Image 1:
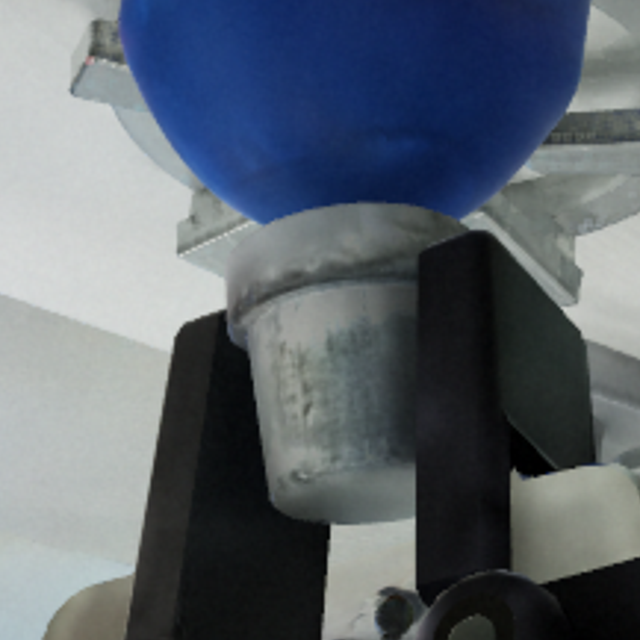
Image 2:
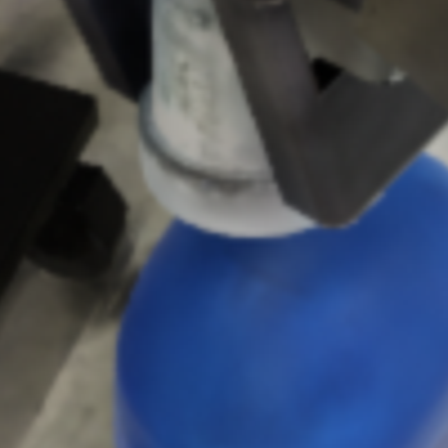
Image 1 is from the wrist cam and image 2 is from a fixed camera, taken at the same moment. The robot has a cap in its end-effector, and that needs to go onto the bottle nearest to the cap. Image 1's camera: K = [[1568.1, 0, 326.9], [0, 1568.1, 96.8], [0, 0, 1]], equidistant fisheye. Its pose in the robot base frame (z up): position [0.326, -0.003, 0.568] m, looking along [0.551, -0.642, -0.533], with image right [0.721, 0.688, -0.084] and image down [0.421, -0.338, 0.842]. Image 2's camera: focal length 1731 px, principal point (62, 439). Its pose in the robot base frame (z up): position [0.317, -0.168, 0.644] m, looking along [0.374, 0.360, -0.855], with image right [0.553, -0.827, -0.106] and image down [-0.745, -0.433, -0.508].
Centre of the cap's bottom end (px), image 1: (353, 261)
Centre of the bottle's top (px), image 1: (313, 212)
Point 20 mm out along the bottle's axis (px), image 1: (295, 393)
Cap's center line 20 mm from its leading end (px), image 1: (369, 453)
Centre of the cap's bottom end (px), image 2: (261, 155)
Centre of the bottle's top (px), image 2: (303, 222)
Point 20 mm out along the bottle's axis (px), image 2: (306, 97)
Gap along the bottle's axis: 7.0 mm
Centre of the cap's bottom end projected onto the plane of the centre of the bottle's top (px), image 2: (261, 197)
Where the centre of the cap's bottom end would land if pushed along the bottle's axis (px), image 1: (358, 199)
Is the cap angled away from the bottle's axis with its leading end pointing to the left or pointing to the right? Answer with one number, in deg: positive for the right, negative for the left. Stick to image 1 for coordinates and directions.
-9
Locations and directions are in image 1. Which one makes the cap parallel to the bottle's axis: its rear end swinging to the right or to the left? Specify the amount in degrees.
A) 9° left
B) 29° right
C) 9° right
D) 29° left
A
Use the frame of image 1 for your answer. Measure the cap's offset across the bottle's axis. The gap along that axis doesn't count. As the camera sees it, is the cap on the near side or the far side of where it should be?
the near side
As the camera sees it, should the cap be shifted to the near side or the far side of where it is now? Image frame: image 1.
the far side
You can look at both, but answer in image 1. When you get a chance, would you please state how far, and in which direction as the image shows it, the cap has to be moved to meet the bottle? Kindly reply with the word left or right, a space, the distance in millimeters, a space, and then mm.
left 4.4 mm
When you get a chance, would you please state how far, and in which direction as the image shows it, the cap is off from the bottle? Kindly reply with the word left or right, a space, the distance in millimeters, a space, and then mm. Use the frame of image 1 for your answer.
right 4.4 mm
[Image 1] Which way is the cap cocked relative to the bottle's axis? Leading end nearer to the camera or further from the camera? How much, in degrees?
0°
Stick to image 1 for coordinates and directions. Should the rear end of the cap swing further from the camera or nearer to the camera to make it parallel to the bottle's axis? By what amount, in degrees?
0°
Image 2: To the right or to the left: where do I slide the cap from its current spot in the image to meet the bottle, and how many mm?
To the right, 4.6 mm
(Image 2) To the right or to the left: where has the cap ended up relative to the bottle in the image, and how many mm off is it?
To the left, 4.6 mm
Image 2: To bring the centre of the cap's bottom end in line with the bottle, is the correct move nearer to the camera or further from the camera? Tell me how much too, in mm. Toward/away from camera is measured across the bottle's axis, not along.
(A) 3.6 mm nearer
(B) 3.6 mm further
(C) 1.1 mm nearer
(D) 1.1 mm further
A
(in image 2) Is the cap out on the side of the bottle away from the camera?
Yes
